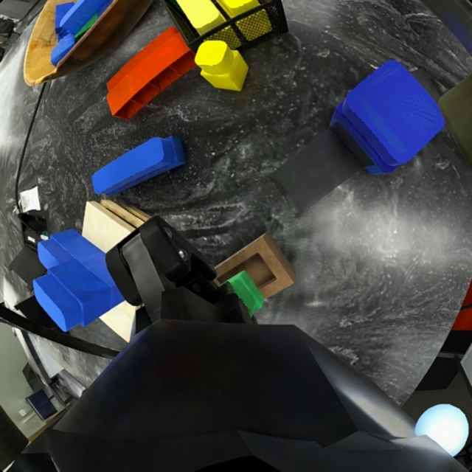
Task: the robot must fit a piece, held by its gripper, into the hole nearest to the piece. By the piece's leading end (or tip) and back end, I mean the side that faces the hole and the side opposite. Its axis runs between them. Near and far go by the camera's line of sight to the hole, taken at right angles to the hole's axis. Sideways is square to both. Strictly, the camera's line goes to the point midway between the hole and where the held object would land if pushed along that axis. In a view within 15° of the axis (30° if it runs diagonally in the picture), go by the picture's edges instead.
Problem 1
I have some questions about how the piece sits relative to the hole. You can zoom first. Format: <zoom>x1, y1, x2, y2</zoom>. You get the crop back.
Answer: <zoom>170, 210, 310, 350</zoom>
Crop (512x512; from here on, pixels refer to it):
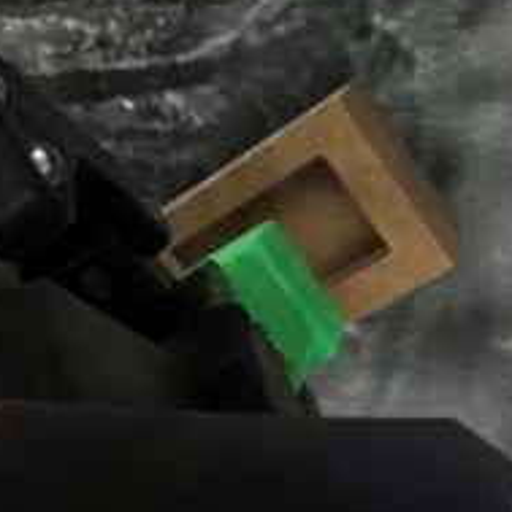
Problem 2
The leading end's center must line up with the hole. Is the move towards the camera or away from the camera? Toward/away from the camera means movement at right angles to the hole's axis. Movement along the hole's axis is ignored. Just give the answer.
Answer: Towards
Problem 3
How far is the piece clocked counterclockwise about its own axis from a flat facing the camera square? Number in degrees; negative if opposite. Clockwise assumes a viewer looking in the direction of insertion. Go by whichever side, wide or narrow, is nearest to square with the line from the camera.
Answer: -24
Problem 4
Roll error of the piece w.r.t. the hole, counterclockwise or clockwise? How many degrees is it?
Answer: 0°
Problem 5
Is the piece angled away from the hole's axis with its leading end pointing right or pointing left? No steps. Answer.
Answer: Left
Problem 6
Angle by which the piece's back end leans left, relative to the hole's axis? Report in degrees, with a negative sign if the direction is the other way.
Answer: -2
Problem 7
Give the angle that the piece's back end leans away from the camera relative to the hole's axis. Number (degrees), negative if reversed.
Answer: -6
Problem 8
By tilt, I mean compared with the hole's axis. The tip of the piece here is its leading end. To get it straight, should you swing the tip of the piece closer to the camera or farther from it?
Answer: closer
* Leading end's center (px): [206, 331]
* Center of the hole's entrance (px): [262, 260]
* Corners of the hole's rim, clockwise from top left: [144, 265], [321, 152], [392, 252], [210, 352]
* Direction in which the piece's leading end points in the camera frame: [0.22, -0.15, 0.96]
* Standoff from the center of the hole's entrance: 29 mm
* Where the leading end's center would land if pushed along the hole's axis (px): [242, 284]
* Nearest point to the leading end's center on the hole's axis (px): [227, 306]
